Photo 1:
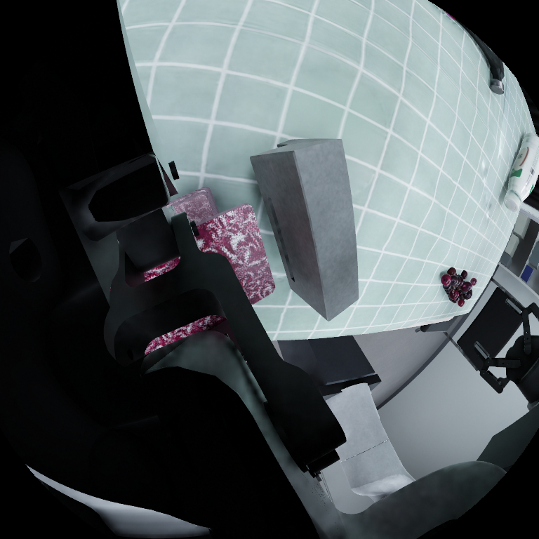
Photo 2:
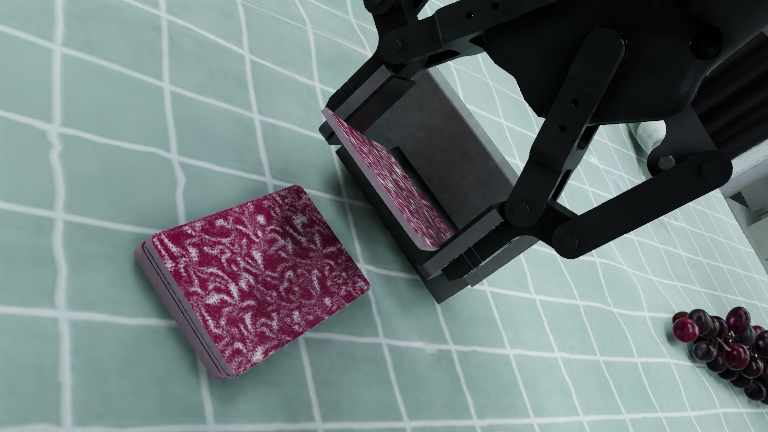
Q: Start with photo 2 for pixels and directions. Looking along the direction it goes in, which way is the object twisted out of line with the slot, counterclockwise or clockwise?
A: It's twisted 3° counterclockwise out of line.
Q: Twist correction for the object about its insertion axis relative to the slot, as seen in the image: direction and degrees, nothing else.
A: clockwise 3°
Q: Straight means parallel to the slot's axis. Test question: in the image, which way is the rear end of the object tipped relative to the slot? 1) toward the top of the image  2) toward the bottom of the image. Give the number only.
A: 1
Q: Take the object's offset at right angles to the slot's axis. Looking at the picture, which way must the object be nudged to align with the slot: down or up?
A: Down
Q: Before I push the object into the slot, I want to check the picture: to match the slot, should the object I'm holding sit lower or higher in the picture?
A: lower
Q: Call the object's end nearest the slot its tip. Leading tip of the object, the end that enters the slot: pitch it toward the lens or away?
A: Toward the lens
